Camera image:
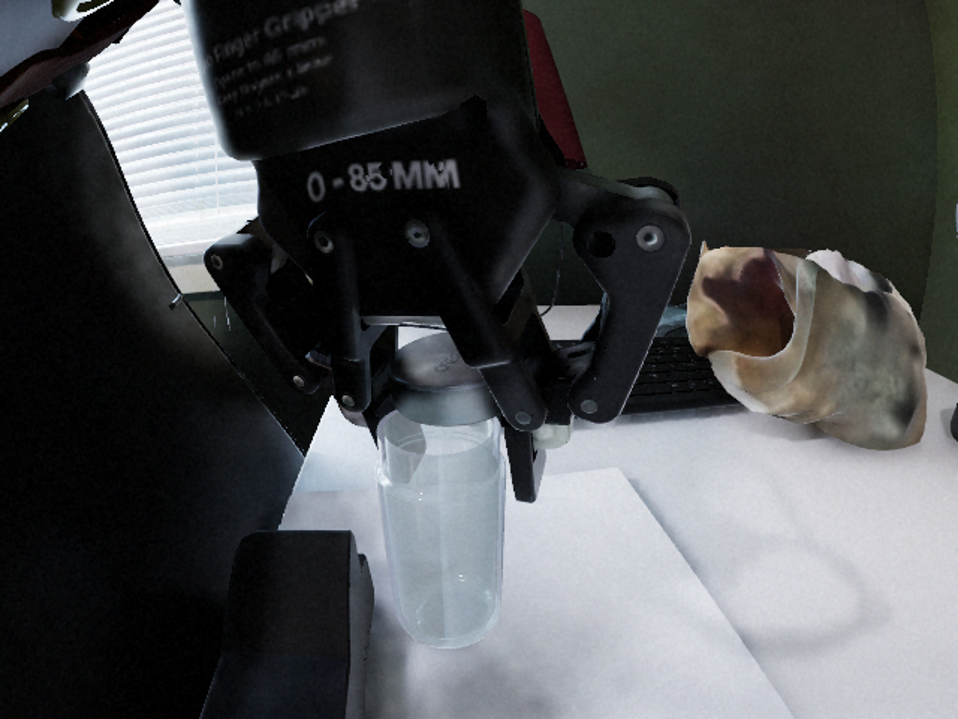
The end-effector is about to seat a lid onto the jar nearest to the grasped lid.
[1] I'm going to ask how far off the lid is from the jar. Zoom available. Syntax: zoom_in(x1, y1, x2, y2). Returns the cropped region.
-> zoom_in(290, 280, 600, 590)
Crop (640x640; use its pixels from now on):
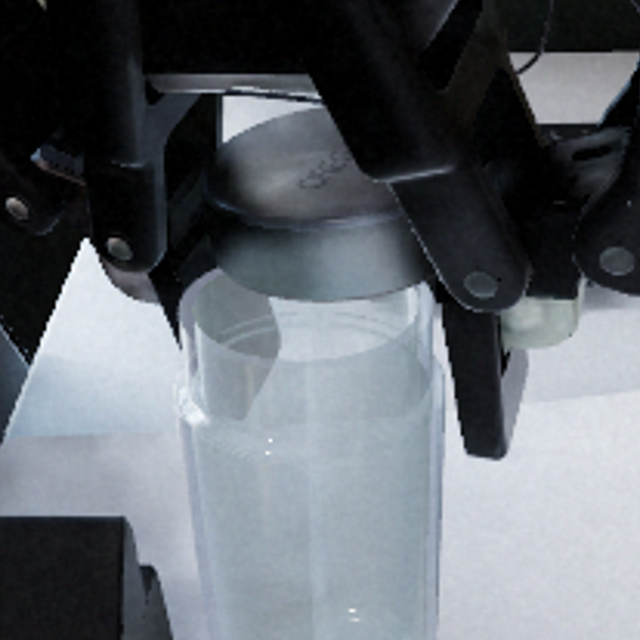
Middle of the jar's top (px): (305, 301)
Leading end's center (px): (347, 228)
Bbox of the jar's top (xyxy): [177, 247, 433, 368]
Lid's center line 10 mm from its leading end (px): (340, 173)
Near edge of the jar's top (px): (305, 369)
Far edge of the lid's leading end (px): (342, 171)
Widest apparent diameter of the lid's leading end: 273 px
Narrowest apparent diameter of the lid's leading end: 131 px
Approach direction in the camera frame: [0.00, 0.94, 0.34]
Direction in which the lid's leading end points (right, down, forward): [0.09, 0.90, 0.42]
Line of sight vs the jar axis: 62 degrees
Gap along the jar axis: 0.45 cm
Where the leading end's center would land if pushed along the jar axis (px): (347, 253)
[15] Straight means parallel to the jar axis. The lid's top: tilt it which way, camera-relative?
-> Away from the camera.
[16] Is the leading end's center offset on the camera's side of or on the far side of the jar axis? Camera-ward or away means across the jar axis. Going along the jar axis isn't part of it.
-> Far side
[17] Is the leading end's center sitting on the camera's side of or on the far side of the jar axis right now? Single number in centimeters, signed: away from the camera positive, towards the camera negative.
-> 1.61
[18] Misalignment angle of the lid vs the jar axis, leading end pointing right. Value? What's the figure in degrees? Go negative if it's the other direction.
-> 6
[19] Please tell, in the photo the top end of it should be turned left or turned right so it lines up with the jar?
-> right
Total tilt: 7 degrees
